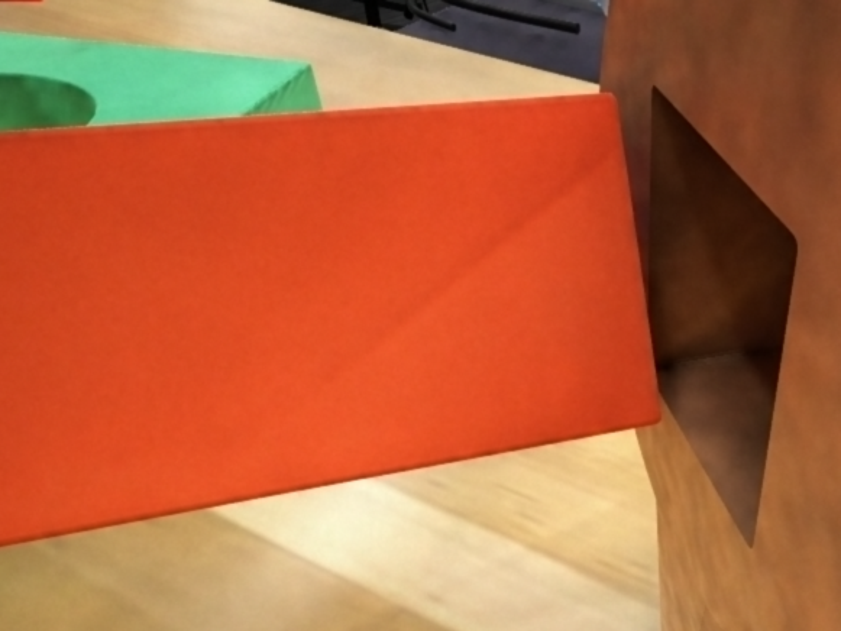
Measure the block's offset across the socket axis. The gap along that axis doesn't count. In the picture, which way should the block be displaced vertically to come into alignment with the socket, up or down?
Down
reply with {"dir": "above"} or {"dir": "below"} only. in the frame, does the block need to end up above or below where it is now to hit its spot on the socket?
{"dir": "below"}
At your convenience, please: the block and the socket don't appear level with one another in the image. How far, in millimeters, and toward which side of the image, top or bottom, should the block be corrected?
Toward the bottom, 7.3 mm
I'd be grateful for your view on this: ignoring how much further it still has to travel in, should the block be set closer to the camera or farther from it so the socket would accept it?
closer
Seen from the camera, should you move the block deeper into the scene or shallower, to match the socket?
Shallower
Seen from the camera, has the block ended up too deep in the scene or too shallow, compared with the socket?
Too deep
